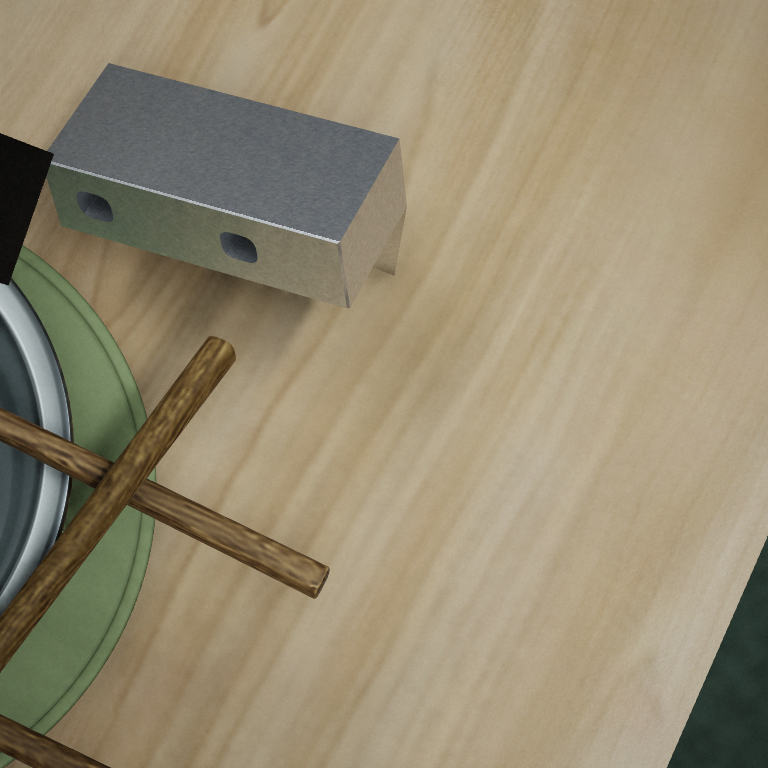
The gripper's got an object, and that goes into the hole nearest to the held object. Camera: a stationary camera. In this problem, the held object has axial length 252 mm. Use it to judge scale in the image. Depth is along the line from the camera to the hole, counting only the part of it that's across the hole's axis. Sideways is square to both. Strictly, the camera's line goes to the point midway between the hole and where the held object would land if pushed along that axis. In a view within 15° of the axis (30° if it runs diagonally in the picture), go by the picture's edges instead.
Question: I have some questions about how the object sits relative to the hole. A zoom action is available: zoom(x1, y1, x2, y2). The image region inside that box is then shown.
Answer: zoom(80, 140, 370, 430)
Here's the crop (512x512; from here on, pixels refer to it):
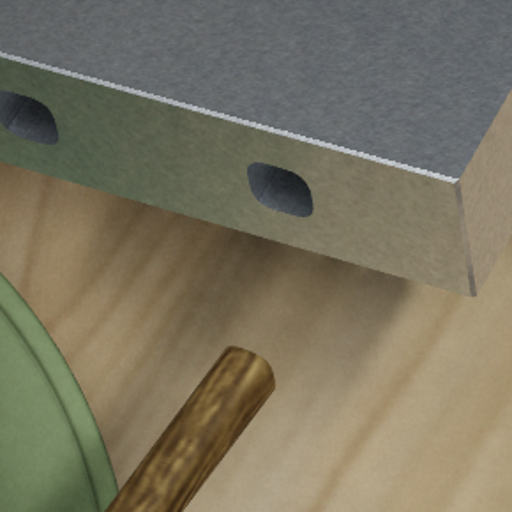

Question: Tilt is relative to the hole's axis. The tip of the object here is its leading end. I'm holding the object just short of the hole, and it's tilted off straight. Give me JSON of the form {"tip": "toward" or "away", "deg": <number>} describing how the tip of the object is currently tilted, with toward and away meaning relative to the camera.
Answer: {"tip": "toward", "deg": 3}

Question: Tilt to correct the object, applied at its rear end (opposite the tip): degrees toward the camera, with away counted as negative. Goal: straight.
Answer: 3°

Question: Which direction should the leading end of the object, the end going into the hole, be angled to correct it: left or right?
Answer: left

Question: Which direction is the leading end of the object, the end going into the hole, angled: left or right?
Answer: right

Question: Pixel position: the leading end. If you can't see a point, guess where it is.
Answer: [252, 365]

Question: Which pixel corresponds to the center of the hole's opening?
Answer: [280, 189]

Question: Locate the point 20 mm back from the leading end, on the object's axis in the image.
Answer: [167, 479]

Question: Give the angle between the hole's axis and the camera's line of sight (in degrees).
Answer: 57°

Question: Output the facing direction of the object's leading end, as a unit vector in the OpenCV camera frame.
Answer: [0.50, -0.72, 0.49]

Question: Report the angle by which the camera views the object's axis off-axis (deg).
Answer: 63°

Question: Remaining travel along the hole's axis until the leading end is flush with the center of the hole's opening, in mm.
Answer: 26 mm

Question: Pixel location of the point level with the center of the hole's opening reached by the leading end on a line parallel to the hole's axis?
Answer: [339, 218]
